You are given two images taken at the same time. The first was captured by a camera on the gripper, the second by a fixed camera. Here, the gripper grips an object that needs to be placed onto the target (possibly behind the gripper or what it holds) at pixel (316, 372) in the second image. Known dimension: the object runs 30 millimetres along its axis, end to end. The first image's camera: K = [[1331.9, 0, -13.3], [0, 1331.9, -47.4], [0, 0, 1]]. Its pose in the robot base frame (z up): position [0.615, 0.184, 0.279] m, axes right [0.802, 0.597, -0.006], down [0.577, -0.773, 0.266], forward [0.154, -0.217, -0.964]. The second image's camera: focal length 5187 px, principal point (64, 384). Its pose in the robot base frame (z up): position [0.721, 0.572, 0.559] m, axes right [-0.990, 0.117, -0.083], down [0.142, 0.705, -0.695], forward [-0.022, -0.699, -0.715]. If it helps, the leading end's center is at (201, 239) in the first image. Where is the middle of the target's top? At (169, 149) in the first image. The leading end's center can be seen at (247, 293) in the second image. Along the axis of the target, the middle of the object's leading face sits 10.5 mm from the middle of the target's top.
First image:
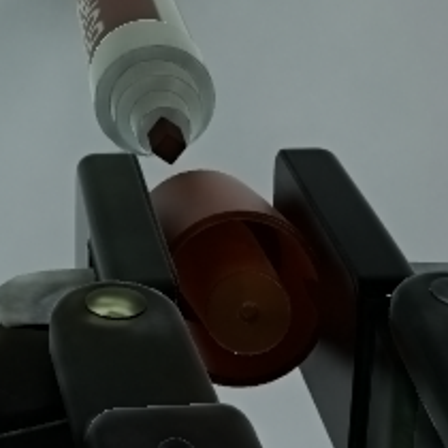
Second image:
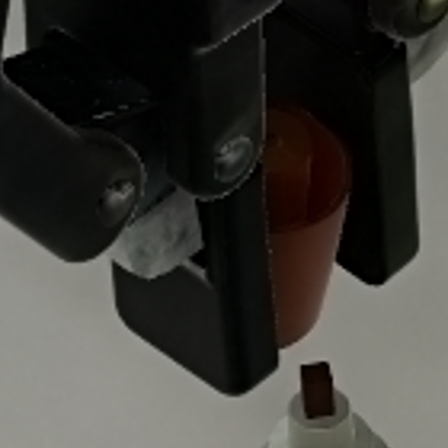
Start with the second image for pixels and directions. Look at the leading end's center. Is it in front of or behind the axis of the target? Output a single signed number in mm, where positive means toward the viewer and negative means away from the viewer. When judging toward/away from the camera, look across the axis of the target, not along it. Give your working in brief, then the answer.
The second image: leading end at (247, 293), target at (316, 372)
The first image: leading end at (201, 239), target at (169, 149)
Let g be the gap along the axis, d the offset away from the second image's camera, and s the offset to the right in the second image
s ≈ -7.4 mm
In the second image it looks 9.9 mm out along the axis: 0.7 g + 0.72 d + 0.01 s = 9.9
In the first image it looks 0.5 mm across the axis (right is positive): -0.86 d - 0.5 s = 0.5
Solving: g = 10.4 mm, d = 3.7 mm
So: -3.7

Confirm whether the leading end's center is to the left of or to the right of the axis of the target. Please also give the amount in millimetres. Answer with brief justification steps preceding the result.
Leading end at (247, 293), target at (316, 372)
Gap along the axis ≈ 10.5 mm
Pushed straight on, it lands at (252, 354)
Its miss has a component of 61.6 px to the left
Scale that way ≈ 8.34 px/mm
Offset = 61.6 / 8.34 = 7.4 mm
So: left, 7.4 mm

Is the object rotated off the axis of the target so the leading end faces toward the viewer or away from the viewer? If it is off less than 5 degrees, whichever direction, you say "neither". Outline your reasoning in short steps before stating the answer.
Leading end at (247, 293)
30 mm back along its center line: (272, 141)
If it were straight, that would be at (232, 108)
The difference has a component of 31.2 px toward the viewer
At about 5.96 px/mm, that's 31.2 / 5.96 = 5.2 mm
Its back end leans asin(5.2 / 30) = 10° that way, so its leading end points away from the viewer
So: away
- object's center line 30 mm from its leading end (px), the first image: (248, 312)
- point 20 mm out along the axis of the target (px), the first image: (190, 218)
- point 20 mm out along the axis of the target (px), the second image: (307, 253)
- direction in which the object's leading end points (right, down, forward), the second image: [-0.06, 0.56, 0.82]
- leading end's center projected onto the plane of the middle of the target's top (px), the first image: (189, 202)

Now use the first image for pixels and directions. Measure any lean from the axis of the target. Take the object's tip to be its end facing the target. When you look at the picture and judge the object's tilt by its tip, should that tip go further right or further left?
The tip should go further right.

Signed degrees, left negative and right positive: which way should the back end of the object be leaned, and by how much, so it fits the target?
-5°
